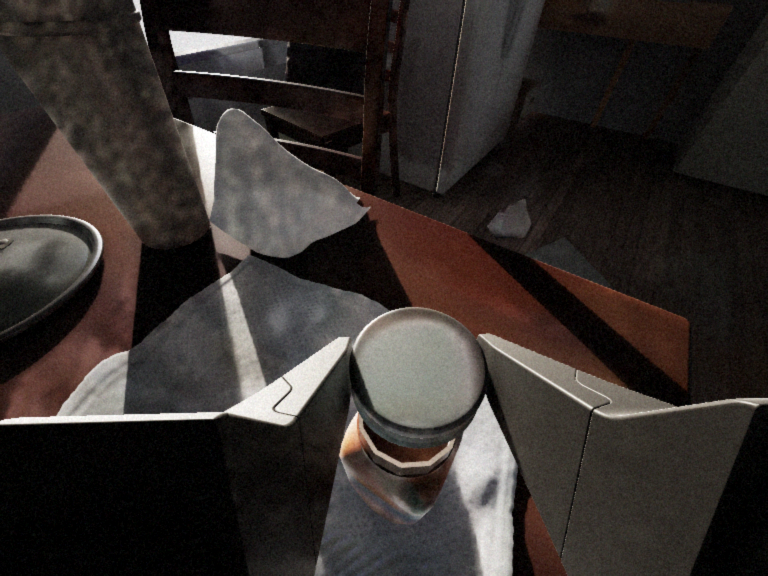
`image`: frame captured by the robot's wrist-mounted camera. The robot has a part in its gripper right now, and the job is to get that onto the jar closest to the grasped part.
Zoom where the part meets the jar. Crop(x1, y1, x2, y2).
crop(300, 300, 530, 530)
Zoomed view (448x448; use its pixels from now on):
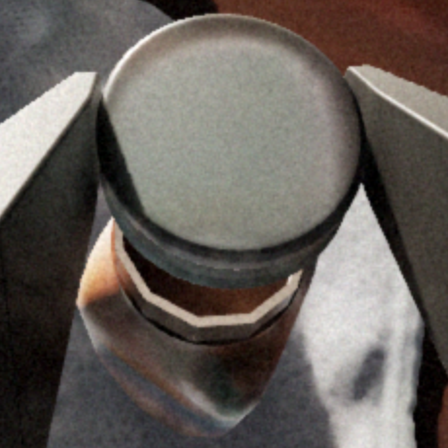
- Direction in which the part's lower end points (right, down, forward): [-0.01, 0.65, 0.76]
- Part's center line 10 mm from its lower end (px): [229, 127]
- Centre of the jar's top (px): [211, 218]
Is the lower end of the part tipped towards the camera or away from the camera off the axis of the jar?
Away
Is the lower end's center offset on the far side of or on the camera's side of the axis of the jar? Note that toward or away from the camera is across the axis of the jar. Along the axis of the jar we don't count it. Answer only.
Far side
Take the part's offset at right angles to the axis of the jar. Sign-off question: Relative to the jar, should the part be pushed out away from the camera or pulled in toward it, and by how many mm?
In toward the camera, 4.6 mm
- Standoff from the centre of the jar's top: 14.8 mm
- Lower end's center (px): [224, 155]
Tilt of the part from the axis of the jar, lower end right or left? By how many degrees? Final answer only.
1° right
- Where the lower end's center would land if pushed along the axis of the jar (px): [216, 194]
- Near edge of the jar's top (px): [190, 324]
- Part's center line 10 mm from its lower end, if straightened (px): [230, 124]
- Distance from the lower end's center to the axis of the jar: 4.6 mm
